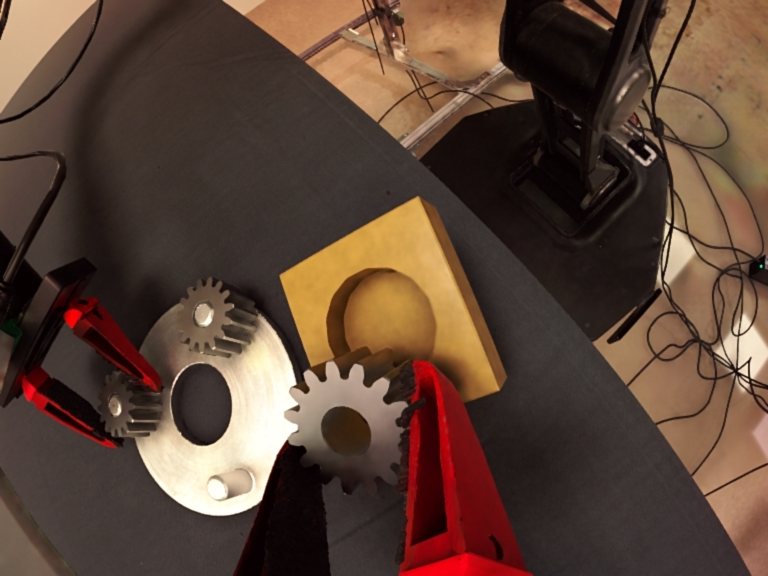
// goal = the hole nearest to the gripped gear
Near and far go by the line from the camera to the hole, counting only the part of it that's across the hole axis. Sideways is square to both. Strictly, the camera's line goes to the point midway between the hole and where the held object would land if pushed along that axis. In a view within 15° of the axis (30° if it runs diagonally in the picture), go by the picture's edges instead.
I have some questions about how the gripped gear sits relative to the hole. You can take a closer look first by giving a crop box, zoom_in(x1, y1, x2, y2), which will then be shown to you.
zoom_in(210, 166, 620, 576)
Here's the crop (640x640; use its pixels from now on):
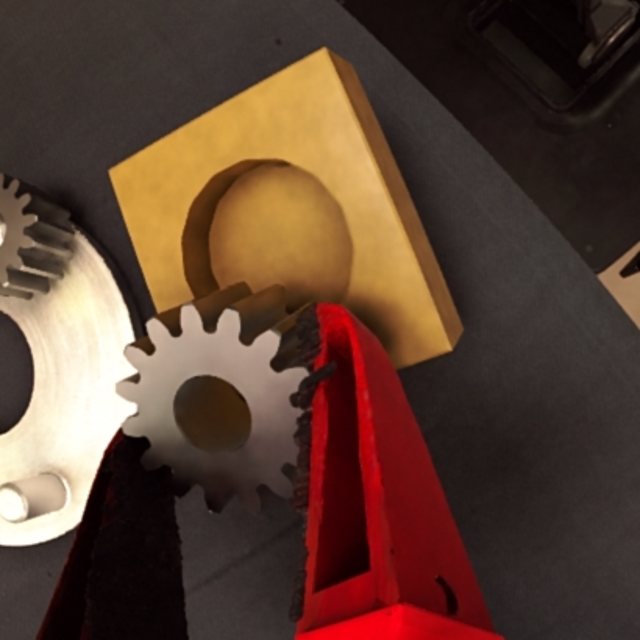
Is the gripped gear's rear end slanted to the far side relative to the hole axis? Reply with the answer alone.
No
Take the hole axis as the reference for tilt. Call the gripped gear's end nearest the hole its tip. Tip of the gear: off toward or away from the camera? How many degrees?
Away, 4°
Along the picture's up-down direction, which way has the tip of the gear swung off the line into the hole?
Upward
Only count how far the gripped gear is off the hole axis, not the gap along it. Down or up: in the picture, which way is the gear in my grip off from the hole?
down
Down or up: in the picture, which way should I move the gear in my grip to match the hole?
up
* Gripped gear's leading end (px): (261, 375)
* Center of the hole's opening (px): (261, 253)
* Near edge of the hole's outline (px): (345, 214)
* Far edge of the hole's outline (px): (188, 286)
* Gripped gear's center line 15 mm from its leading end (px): (233, 398)
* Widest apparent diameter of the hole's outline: 189 px
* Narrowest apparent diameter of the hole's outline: 170 px
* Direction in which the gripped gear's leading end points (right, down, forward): [0.34, -0.01, 0.94]
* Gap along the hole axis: 9.6 mm
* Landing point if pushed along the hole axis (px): (278, 365)
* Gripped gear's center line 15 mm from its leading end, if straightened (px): (227, 395)
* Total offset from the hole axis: 26.4 mm
